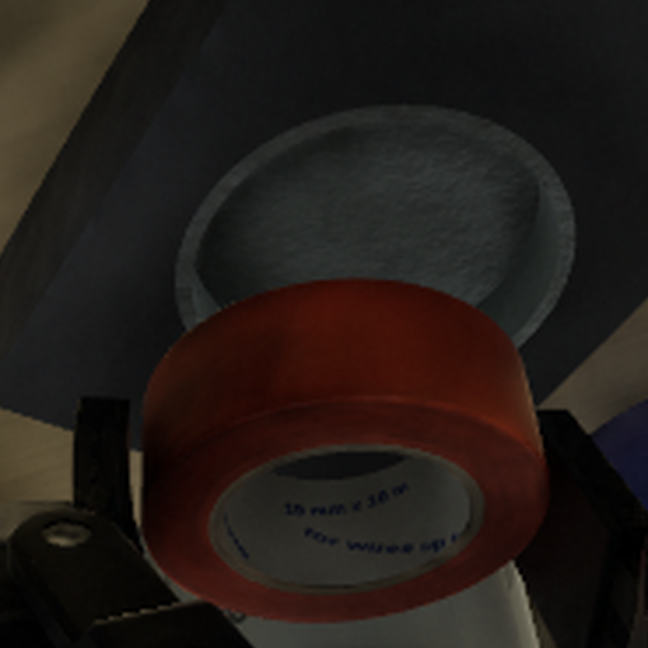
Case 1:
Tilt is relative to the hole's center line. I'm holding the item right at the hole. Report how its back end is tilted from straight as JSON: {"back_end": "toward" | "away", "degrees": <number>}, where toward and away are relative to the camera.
{"back_end": "away", "degrees": 3}
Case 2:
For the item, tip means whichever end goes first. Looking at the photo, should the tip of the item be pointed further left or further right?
It should be pointed further left.
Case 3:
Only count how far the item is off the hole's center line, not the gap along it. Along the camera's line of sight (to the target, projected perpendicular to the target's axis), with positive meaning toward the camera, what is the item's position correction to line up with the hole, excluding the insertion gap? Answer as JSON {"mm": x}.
{"mm": 6.0}
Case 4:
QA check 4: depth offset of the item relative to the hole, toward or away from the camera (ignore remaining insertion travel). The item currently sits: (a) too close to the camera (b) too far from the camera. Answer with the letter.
b
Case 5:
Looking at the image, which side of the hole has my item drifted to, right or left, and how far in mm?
Left, 10.2 mm
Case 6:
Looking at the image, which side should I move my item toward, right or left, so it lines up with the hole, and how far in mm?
Right, 10.2 mm
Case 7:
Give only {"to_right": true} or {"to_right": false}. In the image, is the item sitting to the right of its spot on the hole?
{"to_right": false}
